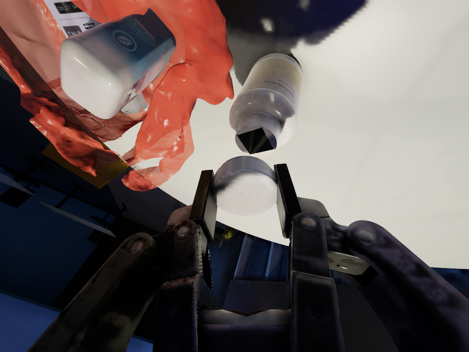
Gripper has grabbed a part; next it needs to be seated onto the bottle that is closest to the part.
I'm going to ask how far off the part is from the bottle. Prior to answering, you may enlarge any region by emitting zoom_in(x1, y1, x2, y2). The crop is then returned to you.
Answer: zoom_in(200, 110, 310, 220)
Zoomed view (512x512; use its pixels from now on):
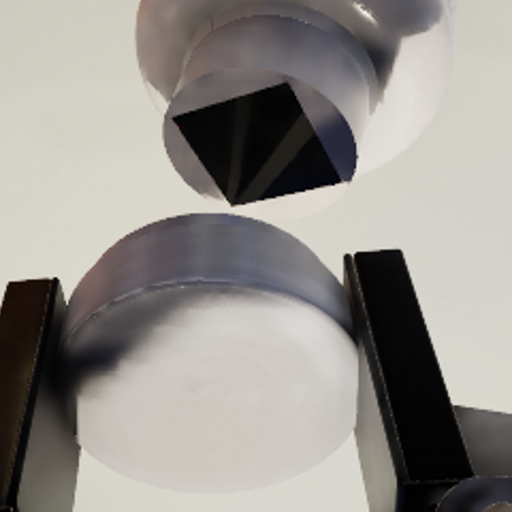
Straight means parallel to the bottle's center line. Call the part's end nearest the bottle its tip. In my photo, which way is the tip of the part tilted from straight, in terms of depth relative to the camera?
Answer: Away from the camera
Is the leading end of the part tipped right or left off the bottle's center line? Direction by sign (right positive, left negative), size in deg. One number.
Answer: -12
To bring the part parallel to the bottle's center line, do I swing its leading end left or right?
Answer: Right
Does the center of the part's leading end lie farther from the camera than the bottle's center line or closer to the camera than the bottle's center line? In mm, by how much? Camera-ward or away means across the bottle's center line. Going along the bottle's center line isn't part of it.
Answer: 2 mm farther
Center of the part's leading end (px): (207, 319)
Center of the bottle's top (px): (257, 150)
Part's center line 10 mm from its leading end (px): (208, 369)
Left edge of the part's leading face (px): (81, 295)
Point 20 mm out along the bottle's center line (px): (226, 241)
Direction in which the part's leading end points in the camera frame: [0.04, -0.66, 0.75]
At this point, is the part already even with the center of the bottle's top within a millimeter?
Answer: No
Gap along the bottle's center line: 33 mm
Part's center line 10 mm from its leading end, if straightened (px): (188, 377)
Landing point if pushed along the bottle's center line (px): (259, 161)
